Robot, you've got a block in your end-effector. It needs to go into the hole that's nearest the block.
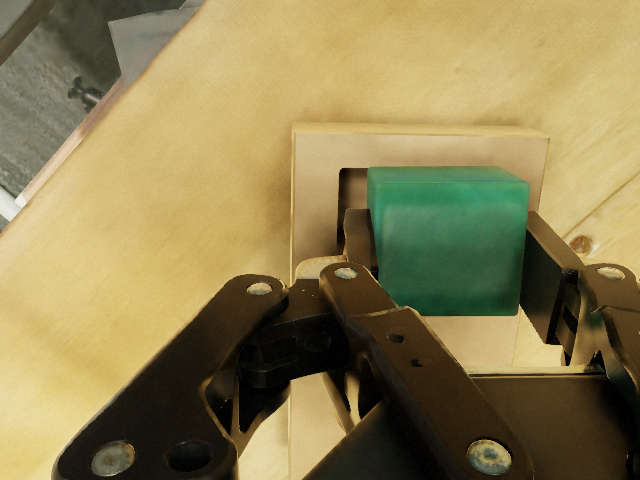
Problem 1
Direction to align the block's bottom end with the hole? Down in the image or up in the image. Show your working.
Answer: Leading end at (430, 226), hole at (402, 230)
Gap along the axis ≈ 4.6 mm
Pushed straight in, it lands at (427, 221)
Its miss has a component of 8.1 px up in the image
Scale that way ≈ 3.04 px/mm
Offset = 8.1 / 3.04 = 2.7 mm
=> Down

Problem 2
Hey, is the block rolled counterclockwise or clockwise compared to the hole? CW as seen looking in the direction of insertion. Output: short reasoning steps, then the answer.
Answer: Across its leading end, its midline runs from (365, 226) to (495, 225)
Matched to the hole, that would run from (365, 224) to (495, 227)
So it's rolled about 2° counterclockwise
=> Counterclockwise

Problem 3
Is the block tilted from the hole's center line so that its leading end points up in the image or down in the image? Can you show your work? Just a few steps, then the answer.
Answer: Leading end at (430, 226)
20 mm back along its center line: (444, 245)
If it were straight, that would be at (449, 249)
The difference has a component of 4.1 px up in the image
At about 3.46 px/mm, that's 4.1 / 3.46 = 1.2 mm
Its rear end leans asin(1.2 / 20) = 3° that way, so its leading end points down in the image
=> Down

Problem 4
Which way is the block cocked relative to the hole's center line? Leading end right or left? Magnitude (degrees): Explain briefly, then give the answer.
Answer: Leading end at (430, 226)
20 mm back along its center line: (444, 245)
If it were straight, that would be at (449, 249)
The difference has a component of 4.8 px left
At about 3.61 px/mm, that's 4.8 / 3.61 = 1.3 mm
Its rear end leans asin(1.3 / 20) = 4° that way, so its leading end points right
=> Right, 4°
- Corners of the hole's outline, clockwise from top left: (339, 167), (475, 169), (460, 286), (334, 287)
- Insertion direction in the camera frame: [-0.07, -0.34, 0.94]
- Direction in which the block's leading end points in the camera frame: [-0.01, -0.28, 0.96]
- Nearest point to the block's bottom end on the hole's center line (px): (405, 234)
